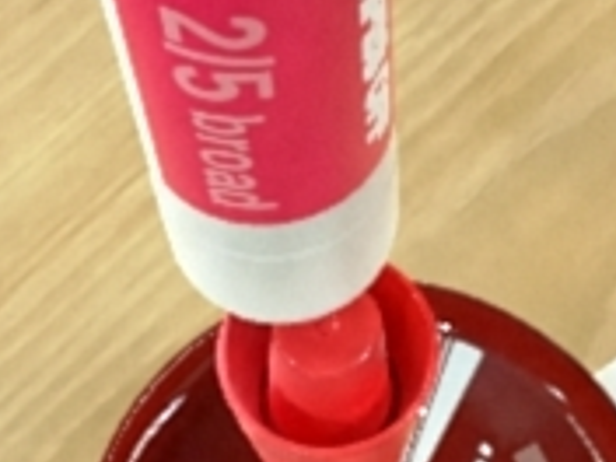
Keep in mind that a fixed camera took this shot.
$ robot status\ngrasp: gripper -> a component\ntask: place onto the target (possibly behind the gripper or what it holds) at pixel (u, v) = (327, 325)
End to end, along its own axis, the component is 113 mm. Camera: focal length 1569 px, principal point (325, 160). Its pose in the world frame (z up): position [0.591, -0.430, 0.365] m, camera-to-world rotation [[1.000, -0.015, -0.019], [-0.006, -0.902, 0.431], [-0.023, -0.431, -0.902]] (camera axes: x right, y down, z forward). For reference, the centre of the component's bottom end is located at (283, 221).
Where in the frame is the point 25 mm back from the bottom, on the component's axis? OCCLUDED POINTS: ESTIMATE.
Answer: (258, 53)

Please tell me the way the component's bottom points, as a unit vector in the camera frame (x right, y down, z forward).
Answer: [0.04, 0.48, 0.88]

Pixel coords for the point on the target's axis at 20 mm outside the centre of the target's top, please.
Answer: (321, 229)

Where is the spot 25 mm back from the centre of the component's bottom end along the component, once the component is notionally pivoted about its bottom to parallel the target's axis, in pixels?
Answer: (266, 70)

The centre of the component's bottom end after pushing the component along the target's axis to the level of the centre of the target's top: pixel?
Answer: (287, 251)

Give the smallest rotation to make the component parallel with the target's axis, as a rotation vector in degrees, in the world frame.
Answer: [3, 1, 0]

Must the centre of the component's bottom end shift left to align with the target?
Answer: No

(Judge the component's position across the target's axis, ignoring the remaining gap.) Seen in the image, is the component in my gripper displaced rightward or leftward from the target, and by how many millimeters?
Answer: Leftward, 2.7 mm

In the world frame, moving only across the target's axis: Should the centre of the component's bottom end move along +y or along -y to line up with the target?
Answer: -y

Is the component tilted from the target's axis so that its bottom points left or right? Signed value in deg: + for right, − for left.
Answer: 1

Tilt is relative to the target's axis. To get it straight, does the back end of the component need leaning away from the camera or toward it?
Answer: Toward the camera

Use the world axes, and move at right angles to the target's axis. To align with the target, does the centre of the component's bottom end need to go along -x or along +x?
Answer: +x

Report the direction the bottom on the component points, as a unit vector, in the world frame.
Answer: [0.02, -0.05, -1.00]

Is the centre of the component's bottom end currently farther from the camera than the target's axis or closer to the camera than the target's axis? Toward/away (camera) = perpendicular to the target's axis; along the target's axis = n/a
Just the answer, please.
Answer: Farther
